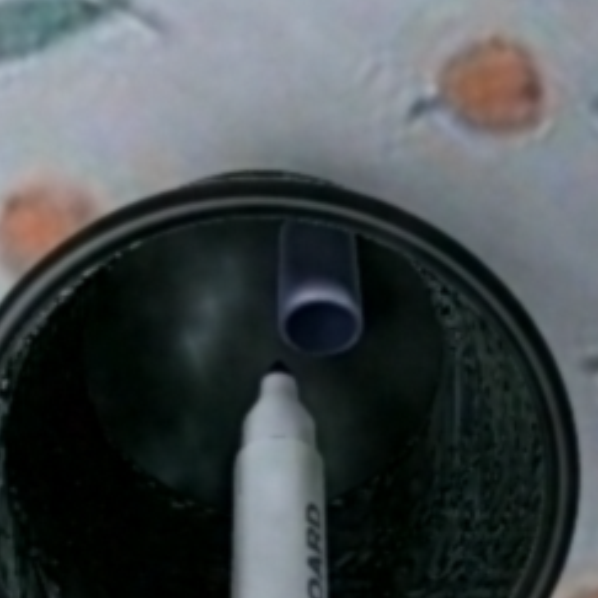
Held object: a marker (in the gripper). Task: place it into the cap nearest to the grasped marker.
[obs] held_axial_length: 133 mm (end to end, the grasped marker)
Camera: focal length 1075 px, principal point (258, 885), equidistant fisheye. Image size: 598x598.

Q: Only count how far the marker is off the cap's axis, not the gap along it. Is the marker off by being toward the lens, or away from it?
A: Away from the lens, 4 mm.
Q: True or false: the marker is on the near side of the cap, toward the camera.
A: False
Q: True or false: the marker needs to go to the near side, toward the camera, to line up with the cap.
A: True
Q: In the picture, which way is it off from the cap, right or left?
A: left
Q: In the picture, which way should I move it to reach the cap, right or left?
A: right
